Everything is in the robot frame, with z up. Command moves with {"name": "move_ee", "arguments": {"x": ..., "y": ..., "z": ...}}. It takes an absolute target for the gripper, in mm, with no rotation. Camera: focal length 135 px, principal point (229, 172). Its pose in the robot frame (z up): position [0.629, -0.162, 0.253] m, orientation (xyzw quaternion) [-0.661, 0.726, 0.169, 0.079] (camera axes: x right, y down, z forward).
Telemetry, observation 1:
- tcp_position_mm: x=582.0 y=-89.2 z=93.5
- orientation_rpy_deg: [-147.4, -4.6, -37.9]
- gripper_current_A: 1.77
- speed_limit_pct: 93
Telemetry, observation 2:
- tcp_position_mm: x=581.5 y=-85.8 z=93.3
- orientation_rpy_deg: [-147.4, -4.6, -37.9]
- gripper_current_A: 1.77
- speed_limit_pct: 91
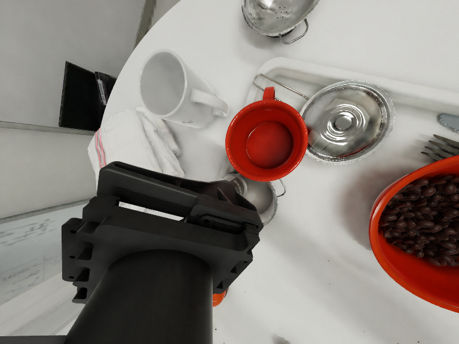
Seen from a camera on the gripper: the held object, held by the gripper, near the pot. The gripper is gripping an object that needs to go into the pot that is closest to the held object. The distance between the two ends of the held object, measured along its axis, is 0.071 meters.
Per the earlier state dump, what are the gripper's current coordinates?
x=581.5 y=-85.8 z=93.3

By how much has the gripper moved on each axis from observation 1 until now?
x=-0.5 y=3.4 z=-0.2
